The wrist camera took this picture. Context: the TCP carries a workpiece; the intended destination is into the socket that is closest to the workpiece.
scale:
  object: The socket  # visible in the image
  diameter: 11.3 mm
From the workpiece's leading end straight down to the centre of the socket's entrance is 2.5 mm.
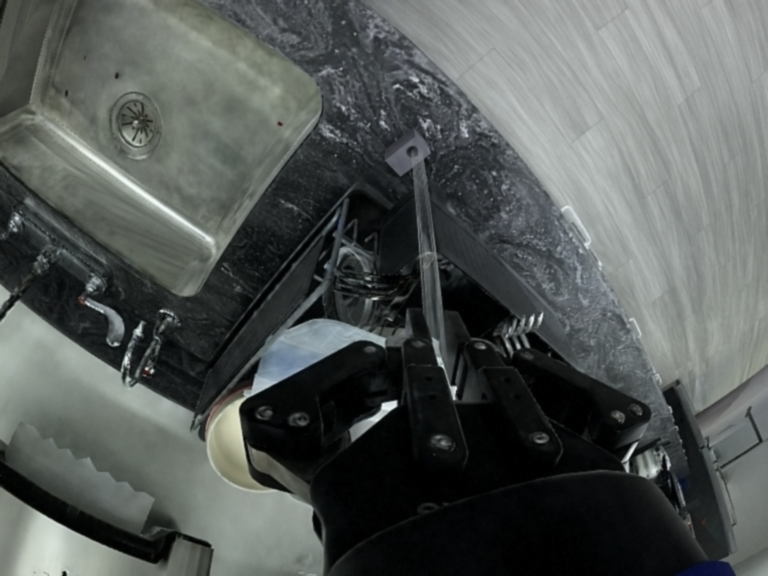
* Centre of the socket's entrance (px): x=412, y=151
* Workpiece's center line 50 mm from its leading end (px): x=420, y=179
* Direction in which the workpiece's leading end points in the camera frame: [0.03, -0.75, 0.66]
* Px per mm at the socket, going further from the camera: 1.0
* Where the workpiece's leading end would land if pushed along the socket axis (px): x=416, y=151

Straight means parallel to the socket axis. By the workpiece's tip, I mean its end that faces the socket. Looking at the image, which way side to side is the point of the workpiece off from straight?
Right

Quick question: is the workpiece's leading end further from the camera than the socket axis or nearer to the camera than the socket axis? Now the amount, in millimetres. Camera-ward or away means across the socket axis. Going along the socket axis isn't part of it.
Nearer, 0.1 mm

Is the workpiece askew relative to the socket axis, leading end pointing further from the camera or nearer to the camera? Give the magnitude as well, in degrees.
Nearer, 6.5°
